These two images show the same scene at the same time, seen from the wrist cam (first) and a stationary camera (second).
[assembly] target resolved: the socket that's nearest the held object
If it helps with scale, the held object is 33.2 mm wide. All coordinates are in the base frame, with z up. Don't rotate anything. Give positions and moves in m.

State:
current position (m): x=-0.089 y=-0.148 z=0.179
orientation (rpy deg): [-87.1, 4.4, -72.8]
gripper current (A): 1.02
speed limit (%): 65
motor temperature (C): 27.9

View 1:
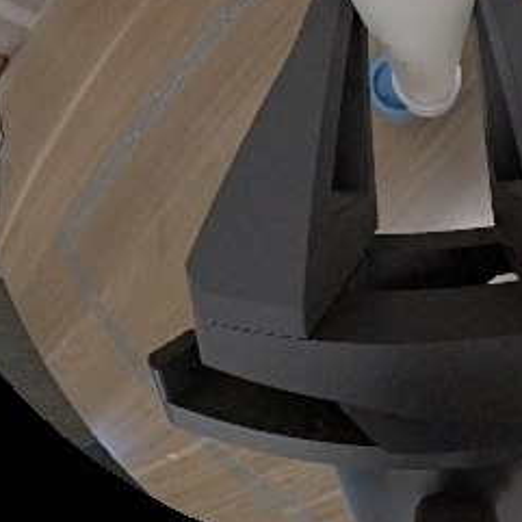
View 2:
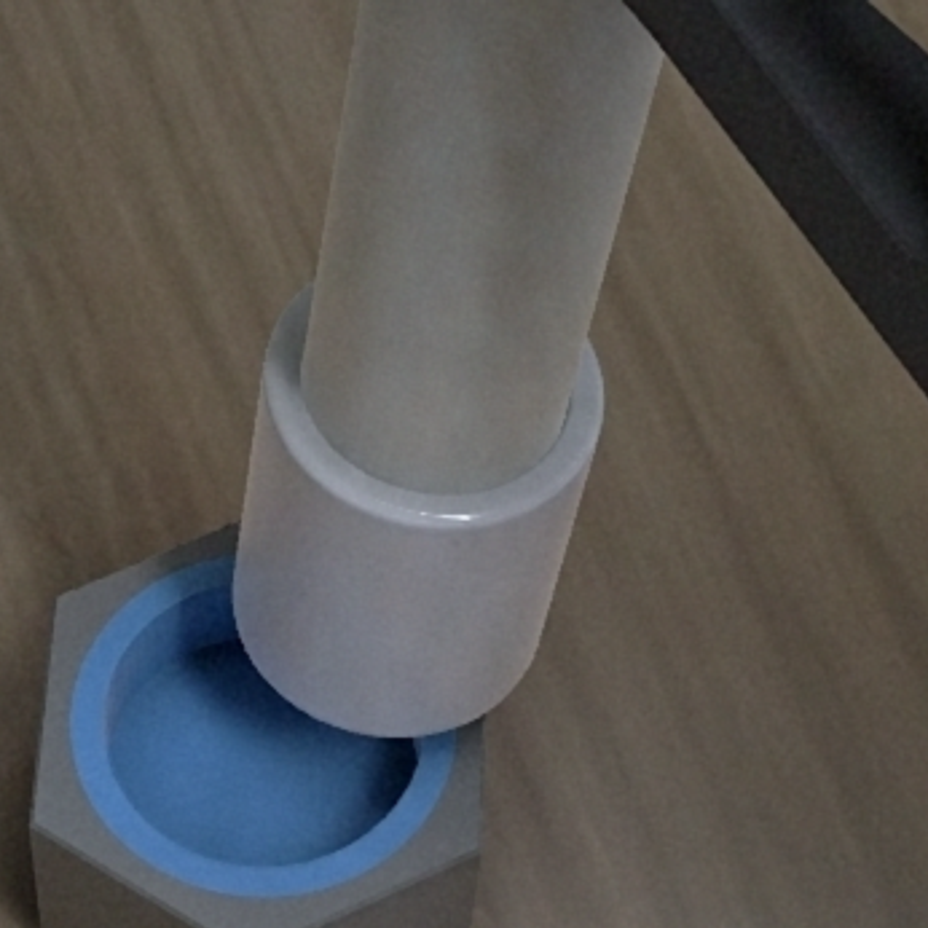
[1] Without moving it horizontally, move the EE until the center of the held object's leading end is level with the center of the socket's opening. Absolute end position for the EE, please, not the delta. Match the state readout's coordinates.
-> x=-0.089 y=-0.148 z=0.175
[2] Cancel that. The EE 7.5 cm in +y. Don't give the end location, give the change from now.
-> x=0.000 y=0.075 z=0.000
